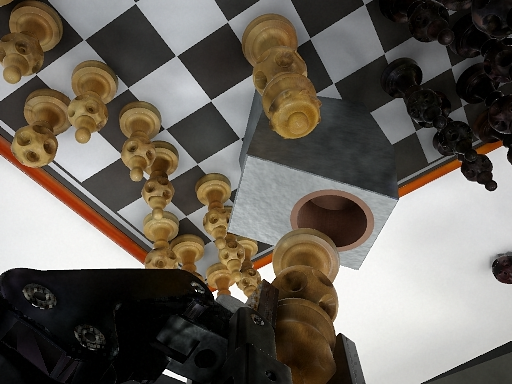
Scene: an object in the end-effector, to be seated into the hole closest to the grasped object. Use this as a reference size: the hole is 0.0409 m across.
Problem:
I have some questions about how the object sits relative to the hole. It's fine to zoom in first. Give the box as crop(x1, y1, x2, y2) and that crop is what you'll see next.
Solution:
crop(150, 84, 450, 384)
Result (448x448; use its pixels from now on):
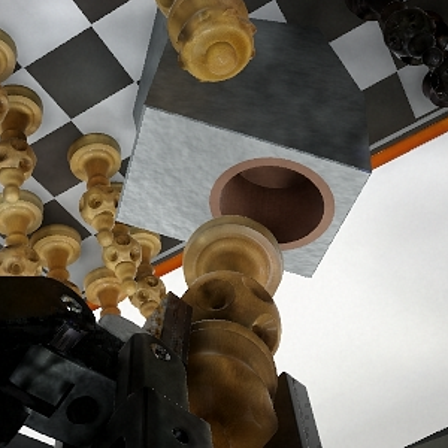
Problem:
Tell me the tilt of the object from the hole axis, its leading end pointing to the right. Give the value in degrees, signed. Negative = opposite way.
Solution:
-1
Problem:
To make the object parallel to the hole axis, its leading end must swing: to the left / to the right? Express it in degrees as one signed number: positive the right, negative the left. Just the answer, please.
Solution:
1
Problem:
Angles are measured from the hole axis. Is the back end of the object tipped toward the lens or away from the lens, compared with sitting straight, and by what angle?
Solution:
Toward the lens, 25°
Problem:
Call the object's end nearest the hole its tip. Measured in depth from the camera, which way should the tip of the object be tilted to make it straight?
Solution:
Toward the camera
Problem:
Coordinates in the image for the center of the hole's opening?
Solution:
x=270, y=206
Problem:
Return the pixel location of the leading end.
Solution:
x=232, y=261
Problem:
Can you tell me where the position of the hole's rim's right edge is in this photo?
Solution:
x=324, y=212
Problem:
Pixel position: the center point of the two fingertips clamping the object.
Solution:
x=210, y=369
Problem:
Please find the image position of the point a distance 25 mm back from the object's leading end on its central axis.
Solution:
x=229, y=289
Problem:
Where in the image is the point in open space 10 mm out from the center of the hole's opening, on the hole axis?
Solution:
x=269, y=224
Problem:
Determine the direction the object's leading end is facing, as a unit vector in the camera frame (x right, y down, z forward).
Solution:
[0.15, -0.21, 0.97]
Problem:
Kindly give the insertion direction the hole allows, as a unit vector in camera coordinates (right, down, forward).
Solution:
[0.18, -0.61, 0.77]
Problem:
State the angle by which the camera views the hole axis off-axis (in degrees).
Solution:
41 deg
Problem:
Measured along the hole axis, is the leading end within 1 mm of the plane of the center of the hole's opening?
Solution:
no
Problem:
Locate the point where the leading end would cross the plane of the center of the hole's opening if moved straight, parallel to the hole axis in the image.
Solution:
x=240, y=201
